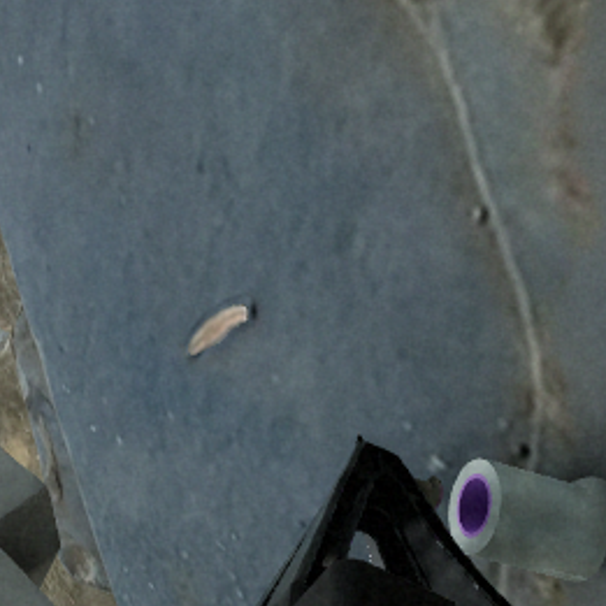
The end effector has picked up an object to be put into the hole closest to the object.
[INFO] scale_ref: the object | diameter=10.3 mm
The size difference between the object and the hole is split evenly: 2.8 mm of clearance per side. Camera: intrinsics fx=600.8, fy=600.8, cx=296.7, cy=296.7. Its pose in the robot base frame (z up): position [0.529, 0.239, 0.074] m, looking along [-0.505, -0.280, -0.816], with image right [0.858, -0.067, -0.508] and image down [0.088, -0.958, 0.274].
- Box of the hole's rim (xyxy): [458, 478, 488, 532]
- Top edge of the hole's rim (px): (477, 477)
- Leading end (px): (437, 494)
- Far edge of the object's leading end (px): (429, 492)
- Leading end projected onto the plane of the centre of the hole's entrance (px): (467, 502)
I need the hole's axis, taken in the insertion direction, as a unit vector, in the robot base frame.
[0.73, -0.40, -0.55]
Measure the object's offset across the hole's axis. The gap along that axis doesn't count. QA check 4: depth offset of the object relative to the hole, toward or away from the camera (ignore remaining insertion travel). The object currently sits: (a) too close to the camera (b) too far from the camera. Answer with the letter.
b
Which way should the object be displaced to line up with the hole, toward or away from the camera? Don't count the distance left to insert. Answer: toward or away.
toward
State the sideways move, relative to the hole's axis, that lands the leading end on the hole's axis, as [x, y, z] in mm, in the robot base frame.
[2.3, 1.3, 2.1]
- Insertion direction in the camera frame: [0.93, 0.30, 0.19]
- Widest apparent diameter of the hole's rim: 55 px
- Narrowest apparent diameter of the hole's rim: 29 px
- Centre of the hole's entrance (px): (473, 505)
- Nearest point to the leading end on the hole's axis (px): (442, 496)
